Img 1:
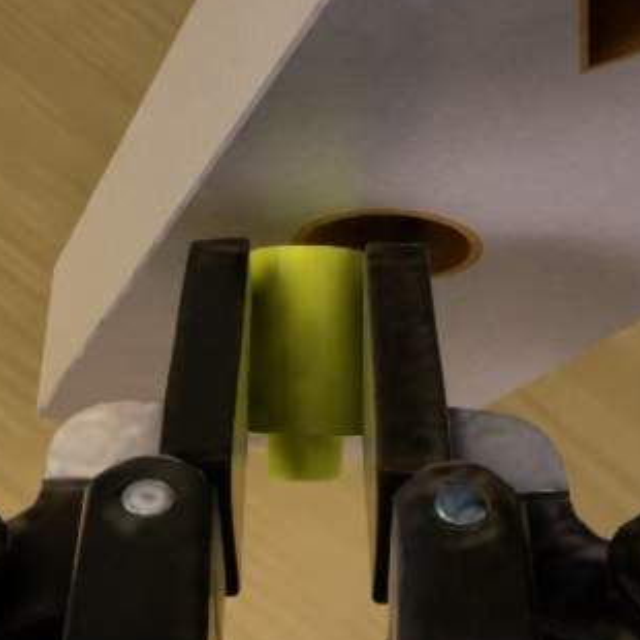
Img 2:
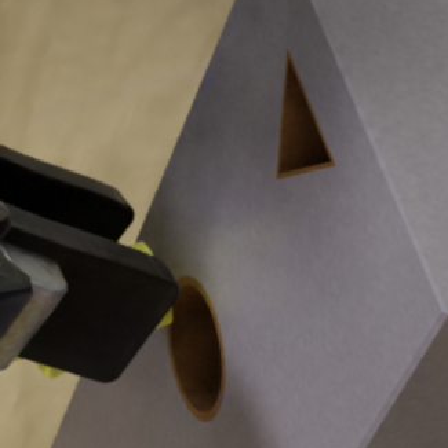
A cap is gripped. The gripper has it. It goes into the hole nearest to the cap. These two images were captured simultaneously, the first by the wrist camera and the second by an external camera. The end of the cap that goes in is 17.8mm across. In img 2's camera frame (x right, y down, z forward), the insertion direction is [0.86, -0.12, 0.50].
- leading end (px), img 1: (309, 254)
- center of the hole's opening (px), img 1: (386, 248)
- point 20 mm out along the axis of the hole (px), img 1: (383, 395)
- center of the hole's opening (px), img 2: (195, 348)
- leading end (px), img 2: (155, 282)
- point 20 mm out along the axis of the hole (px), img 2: (82, 366)
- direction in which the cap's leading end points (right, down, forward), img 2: [0.87, -0.33, 0.36]
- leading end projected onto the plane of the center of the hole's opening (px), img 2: (179, 279)
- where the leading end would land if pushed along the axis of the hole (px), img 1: (310, 222)

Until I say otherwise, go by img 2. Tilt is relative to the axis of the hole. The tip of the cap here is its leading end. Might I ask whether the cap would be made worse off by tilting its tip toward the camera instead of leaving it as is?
Yes

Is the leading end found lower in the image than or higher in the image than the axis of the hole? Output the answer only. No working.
higher

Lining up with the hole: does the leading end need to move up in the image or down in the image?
down

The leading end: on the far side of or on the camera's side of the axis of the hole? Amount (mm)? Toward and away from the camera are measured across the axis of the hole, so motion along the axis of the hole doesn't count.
far side, 3 mm

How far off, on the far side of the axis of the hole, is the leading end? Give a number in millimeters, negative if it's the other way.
3
